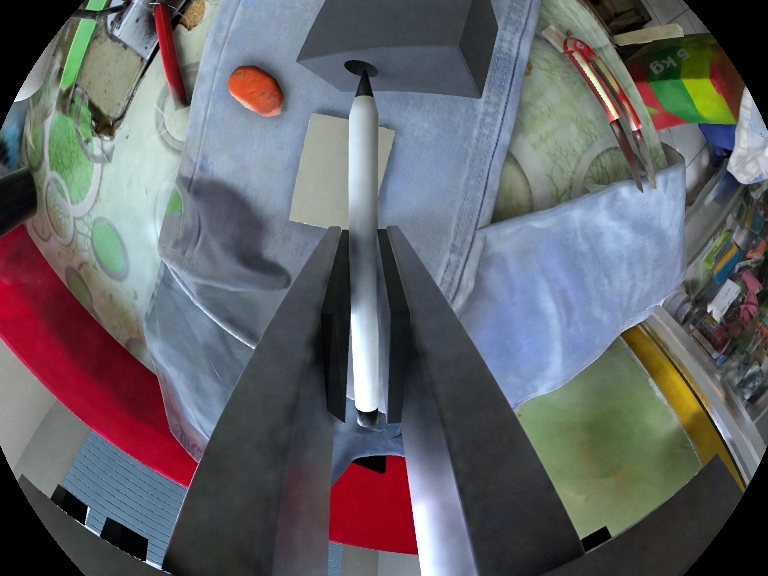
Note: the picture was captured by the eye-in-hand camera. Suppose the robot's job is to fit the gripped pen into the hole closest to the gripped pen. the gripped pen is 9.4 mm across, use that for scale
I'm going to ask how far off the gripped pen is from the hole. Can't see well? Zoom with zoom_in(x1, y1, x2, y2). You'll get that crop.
zoom_in(300, 40, 410, 150)
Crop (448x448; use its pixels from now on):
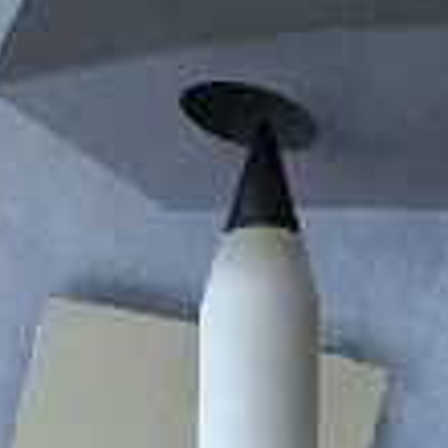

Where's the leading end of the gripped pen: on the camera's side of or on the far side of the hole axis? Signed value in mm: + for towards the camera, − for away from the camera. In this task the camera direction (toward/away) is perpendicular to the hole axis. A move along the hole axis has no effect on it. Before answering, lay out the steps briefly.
Leading end at (264,117), hole at (250,118)
Gap along the axis ≈ 1.6 mm
Pushed straight in, it lands at (270,102)
Its miss has a component of 20.8 px towards the camera
Scale that way ≈ 5.02 px/mm
Offset = 20.8 / 5.02 = 4.1 mm
Answer: 4.1

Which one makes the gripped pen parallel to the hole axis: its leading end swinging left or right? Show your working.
Leading end at (264,117)
20 mm back along its center line: (260,329)
If it were straight, that would be at (191,321)
The difference has a component of 68.3 px right
At about 12.48 px/mm, that's 68.3 / 12.48 = 5.5 mm
Its back end leans asin(5.5 / 20) = 16° that way, so its leading end points left
Answer: right
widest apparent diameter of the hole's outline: 145 px
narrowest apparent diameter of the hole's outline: 61 px
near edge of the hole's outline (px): (261,87)
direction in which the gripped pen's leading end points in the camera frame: [0.00, -0.96, -0.28]
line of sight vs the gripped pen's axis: 62°
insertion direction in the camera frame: [0.28, -0.93, -0.24]
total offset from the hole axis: 4.3 mm
